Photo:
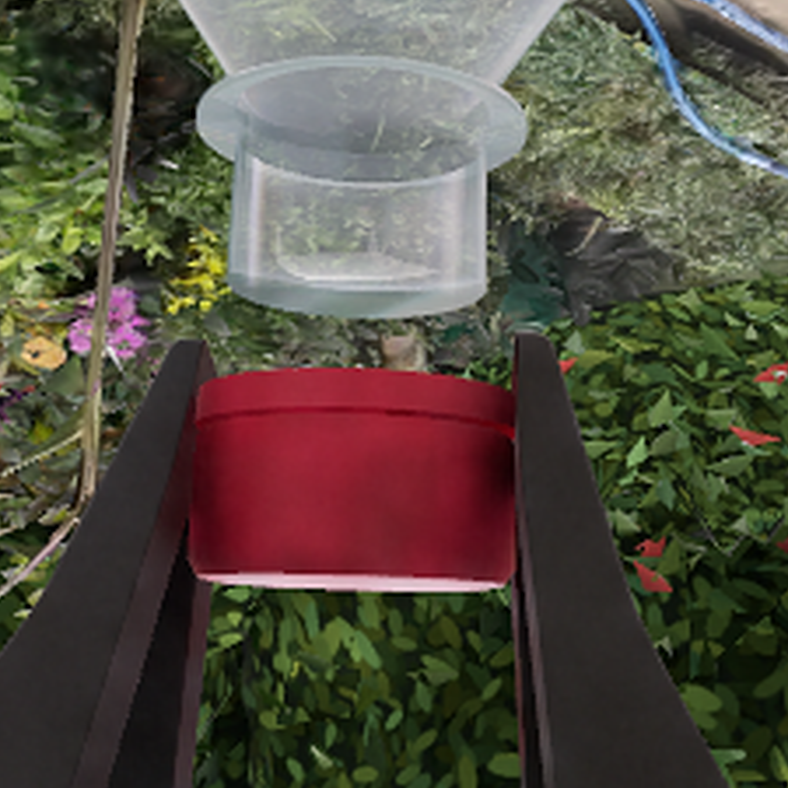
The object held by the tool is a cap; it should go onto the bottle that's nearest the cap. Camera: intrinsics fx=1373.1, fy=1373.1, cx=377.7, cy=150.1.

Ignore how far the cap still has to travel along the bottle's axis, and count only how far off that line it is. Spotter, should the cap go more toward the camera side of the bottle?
Yes
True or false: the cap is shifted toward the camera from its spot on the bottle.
False
